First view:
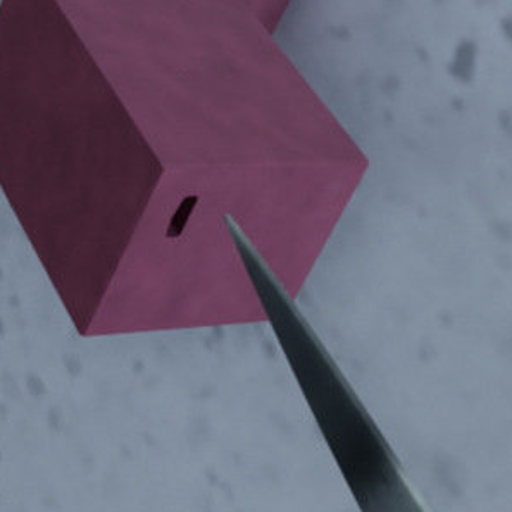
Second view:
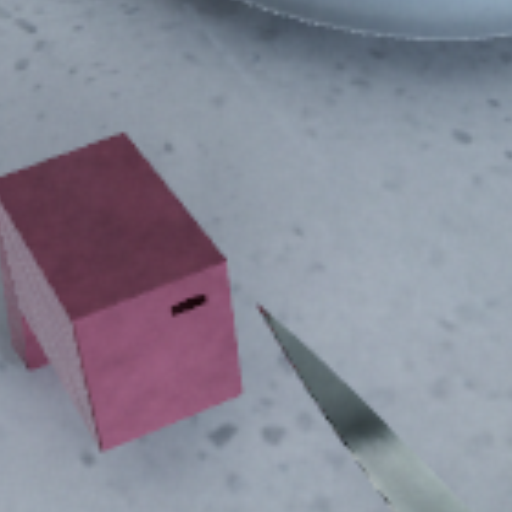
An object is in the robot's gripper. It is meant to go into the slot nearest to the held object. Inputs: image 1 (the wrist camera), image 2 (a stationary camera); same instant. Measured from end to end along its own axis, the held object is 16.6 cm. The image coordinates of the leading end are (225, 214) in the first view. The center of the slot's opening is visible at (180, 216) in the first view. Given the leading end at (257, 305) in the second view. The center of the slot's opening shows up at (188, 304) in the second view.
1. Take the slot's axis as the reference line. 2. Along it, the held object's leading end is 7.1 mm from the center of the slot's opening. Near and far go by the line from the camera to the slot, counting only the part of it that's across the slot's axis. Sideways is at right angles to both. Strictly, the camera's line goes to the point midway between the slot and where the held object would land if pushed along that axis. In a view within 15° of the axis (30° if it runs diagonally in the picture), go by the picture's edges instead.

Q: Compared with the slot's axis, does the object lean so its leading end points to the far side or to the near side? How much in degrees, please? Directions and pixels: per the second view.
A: Far side, 5°
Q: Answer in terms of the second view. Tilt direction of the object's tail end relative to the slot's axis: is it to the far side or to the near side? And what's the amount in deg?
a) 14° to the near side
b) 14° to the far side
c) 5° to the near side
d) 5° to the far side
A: c
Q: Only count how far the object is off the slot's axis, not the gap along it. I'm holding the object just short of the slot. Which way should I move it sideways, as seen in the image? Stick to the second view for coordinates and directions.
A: Left.
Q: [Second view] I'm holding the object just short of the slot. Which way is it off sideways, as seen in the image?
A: Right.
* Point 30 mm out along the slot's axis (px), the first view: (338, 463)
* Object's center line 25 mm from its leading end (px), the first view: (347, 433)
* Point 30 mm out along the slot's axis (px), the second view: (294, 449)
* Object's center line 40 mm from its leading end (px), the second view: (415, 494)
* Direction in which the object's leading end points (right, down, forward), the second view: [-0.32, -0.41, 0.85]
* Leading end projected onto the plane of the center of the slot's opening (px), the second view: (233, 275)
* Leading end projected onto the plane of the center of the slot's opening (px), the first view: (191, 162)
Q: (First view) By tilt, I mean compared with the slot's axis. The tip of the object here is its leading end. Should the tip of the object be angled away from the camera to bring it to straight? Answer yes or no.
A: no
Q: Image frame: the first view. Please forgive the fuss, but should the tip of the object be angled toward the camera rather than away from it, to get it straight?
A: Yes
